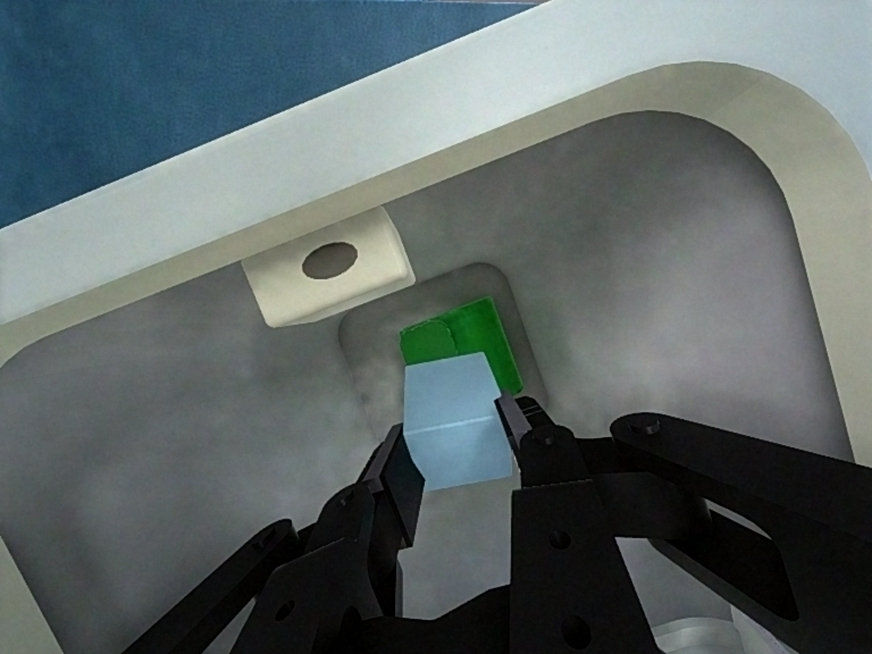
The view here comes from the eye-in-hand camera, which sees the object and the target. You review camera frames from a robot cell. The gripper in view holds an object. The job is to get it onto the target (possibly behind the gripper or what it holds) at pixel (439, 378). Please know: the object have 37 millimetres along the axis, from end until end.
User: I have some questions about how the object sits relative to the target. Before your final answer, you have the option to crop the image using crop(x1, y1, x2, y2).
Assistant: crop(310, 280, 550, 520)
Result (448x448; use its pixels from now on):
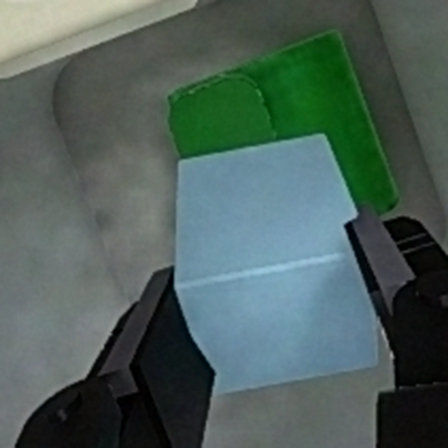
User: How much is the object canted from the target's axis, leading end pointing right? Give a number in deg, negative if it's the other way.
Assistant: -4
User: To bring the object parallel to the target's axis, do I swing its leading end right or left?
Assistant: Right
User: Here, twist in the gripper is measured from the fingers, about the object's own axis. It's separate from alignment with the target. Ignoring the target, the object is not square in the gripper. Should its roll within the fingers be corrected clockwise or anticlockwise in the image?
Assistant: Anticlockwise
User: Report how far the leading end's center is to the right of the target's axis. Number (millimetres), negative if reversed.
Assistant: +5
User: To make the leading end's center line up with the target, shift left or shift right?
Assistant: Left
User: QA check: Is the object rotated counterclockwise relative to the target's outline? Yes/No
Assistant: No
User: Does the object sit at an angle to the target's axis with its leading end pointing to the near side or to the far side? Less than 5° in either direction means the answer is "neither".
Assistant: Near side
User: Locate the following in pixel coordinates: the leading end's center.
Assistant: [261, 199]
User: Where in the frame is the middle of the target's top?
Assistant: [242, 183]
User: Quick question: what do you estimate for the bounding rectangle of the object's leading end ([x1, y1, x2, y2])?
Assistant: [177, 131, 335, 259]
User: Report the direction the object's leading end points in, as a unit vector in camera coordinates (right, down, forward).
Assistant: [-0.08, -0.49, 0.87]
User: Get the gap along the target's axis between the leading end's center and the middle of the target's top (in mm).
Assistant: 17
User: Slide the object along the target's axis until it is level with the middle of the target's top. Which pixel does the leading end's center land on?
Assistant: [259, 181]
